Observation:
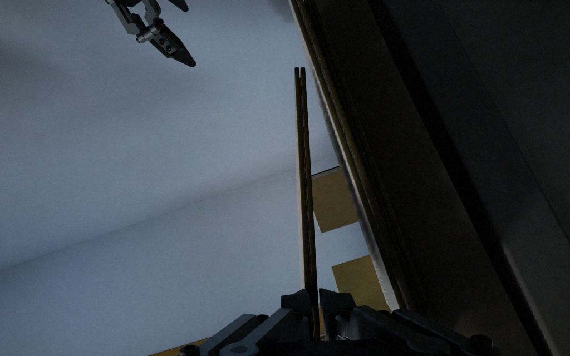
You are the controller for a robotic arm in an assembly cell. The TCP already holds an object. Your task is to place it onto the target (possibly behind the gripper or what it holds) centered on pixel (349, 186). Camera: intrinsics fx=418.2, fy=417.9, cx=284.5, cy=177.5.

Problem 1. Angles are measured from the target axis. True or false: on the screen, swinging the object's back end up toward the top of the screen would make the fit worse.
True

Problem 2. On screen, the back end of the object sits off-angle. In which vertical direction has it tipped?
Up

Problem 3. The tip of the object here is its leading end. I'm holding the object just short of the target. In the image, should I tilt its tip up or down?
Up

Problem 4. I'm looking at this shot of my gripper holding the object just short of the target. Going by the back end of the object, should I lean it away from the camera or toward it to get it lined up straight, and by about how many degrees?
Away from the camera, 8°

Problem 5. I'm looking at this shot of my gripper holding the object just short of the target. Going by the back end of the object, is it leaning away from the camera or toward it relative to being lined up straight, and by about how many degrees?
Toward the camera, 8°

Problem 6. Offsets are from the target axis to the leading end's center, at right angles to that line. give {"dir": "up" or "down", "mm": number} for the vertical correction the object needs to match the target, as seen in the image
{"dir": "up", "mm": 29.5}

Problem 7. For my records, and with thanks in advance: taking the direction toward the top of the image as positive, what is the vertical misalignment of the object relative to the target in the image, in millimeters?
-29.5 mm

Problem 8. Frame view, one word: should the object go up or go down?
up
